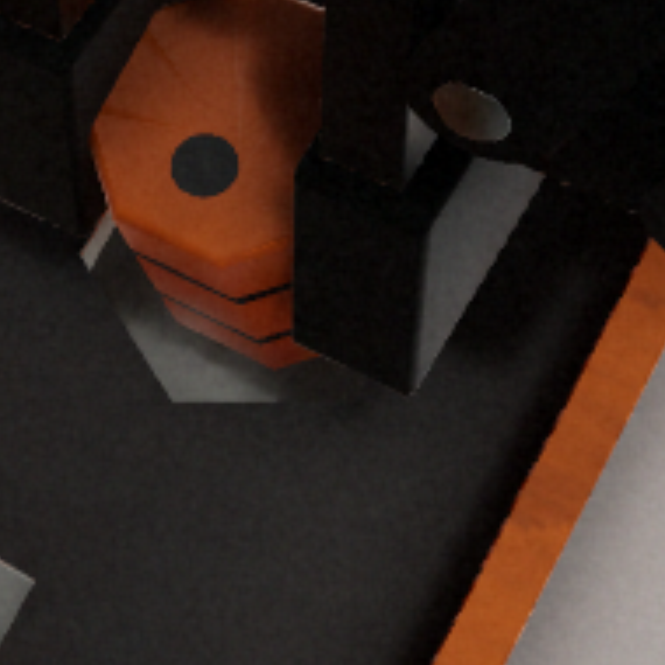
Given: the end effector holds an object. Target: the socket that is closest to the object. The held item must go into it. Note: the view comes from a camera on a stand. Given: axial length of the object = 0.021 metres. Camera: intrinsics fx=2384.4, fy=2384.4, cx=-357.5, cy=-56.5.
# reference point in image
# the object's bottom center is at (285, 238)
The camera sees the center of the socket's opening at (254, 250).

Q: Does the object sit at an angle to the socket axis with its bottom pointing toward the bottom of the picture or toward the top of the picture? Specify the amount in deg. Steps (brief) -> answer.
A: Bottom at (285, 238)
20 mm back along its center line: (234, 122)
If it were straight, that would be at (285, 147)
The difference has a component of 29.3 px toward the top of the picture
At about 18.63 px/mm, that's 29.3 / 18.63 = 1.6 mm
Its top leans asin(1.6 / 20) = 5° that way, so its bottom points toward the bottom of the picture
=> Down, 5 degrees
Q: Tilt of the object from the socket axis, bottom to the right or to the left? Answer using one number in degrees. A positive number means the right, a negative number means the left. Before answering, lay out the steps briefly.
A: Bottom at (285, 238)
20 mm back along its center line: (234, 122)
If it were straight, that would be at (285, 147)
The difference has a component of 48.6 px to the left
At about 19.85 px/mm, that's 48.6 / 19.85 = 2.4 mm
Its top leans asin(2.4 / 20) = 7° that way, so its bottom points to the right
=> 7
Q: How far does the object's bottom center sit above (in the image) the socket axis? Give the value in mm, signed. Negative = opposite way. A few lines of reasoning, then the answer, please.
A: Bottom at (285, 238), socket at (254, 250)
Gap along the axis ≈ 1.6 mm
Pushed straight in, it lands at (285, 244)
Its miss has a component of 4.1 px toward the top of the picture
Scale that way ≈ 16.42 px/mm
Offset = 4.1 / 16.42 = 0.2 mm
=> 0.2
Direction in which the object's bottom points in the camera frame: [0.36, 0.41, 0.84]
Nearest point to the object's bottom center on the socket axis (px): (254, 243)
